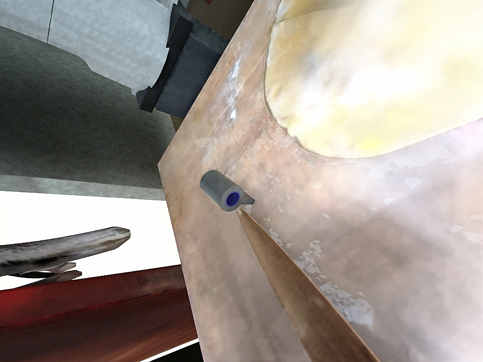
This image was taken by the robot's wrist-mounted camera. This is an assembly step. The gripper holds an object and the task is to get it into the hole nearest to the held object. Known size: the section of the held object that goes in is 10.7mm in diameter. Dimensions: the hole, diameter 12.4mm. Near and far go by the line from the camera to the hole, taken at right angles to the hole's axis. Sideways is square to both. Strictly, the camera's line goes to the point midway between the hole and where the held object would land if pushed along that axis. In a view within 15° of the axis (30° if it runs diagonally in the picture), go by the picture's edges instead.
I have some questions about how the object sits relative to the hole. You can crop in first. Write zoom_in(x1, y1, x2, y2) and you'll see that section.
zoom_in(190, 150, 290, 250)
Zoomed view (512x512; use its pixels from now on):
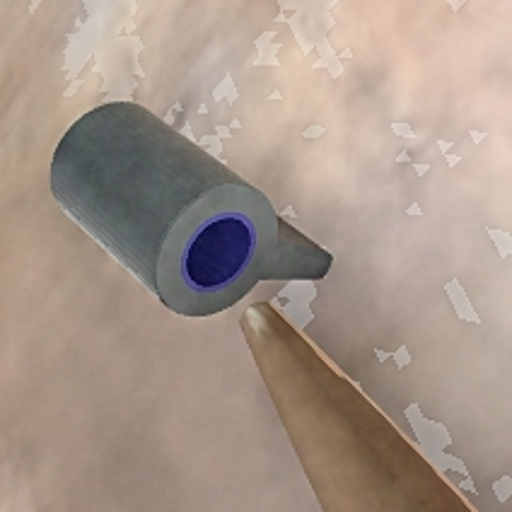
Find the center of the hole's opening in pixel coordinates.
(219, 252)
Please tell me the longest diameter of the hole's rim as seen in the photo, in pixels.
77 px
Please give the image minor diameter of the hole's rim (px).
53 px
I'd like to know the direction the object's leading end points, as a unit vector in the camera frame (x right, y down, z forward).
[-0.45, -0.55, 0.70]
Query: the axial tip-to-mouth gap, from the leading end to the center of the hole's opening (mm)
12.1 mm
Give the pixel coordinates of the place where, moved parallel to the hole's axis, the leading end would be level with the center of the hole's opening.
(211, 275)
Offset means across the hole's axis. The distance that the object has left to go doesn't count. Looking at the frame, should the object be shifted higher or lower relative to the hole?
Higher
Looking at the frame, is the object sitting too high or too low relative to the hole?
Too low
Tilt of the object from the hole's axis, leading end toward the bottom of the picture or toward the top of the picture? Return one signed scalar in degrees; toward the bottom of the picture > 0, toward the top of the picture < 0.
-12
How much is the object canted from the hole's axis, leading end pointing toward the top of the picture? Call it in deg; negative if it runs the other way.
12
